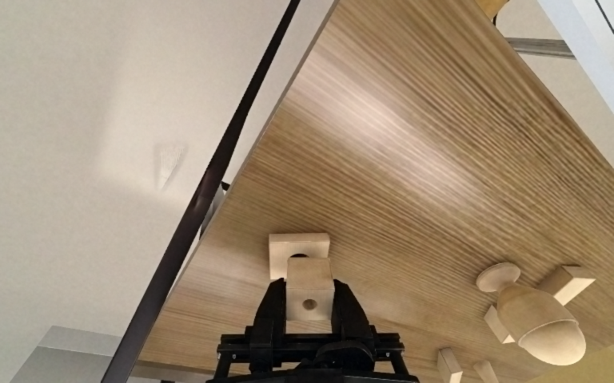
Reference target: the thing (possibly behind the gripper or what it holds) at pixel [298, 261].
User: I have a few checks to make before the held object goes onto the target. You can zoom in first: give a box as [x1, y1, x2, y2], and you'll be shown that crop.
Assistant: [210, 200, 350, 340]
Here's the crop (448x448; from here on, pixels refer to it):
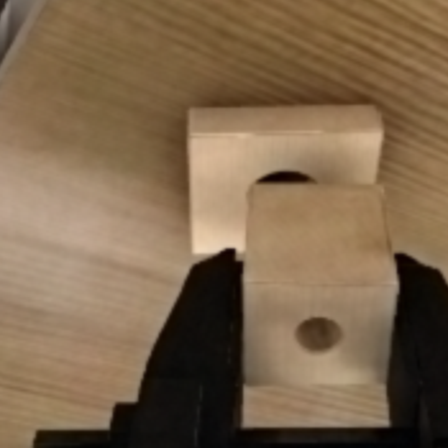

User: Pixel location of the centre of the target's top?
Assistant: (283, 196)

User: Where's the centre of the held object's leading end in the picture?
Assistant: (314, 231)

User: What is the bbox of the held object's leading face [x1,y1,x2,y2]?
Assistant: [248, 181, 383, 278]

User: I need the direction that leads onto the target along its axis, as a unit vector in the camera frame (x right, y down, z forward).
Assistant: [-0.10, -0.55, 0.83]

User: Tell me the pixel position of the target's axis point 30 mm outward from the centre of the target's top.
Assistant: (293, 306)

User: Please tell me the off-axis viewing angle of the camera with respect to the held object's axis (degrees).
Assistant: 43°

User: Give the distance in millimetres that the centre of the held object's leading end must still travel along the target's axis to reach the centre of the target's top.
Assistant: 11.2 mm

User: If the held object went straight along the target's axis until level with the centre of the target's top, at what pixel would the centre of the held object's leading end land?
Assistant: (309, 194)

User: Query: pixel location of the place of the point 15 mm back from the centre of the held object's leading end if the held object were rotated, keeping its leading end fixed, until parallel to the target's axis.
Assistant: (321, 288)

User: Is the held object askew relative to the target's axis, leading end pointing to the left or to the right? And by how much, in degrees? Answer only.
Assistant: Right, 4°

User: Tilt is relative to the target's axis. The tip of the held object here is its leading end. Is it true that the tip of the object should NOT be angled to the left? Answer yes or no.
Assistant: no

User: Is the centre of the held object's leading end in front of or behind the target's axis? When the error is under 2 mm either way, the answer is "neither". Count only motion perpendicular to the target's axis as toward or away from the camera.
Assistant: neither

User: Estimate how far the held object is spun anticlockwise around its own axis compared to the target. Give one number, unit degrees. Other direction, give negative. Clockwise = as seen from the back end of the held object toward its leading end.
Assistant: 1

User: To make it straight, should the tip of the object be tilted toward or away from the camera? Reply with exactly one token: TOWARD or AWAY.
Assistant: TOWARD

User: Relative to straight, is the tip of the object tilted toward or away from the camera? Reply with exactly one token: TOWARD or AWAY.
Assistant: AWAY
